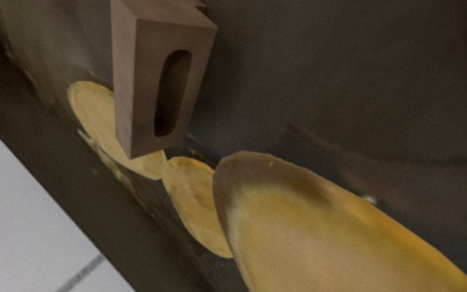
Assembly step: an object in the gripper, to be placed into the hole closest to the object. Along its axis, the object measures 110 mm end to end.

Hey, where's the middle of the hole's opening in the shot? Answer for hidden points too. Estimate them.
[170, 100]
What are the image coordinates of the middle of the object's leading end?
[220, 164]
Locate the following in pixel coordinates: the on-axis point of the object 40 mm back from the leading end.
[293, 263]
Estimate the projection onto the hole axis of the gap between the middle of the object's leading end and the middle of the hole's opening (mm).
33.5 mm
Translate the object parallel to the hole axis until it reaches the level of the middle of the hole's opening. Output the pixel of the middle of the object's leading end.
[175, 107]
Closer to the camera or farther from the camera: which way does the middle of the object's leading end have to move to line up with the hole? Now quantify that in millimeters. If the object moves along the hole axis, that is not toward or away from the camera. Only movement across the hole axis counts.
closer, 5.6 mm
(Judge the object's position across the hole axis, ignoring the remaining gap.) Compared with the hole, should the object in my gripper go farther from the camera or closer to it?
It should go closer to the camera.
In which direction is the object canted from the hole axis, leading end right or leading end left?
right
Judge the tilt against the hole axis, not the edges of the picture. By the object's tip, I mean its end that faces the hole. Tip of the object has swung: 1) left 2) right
2
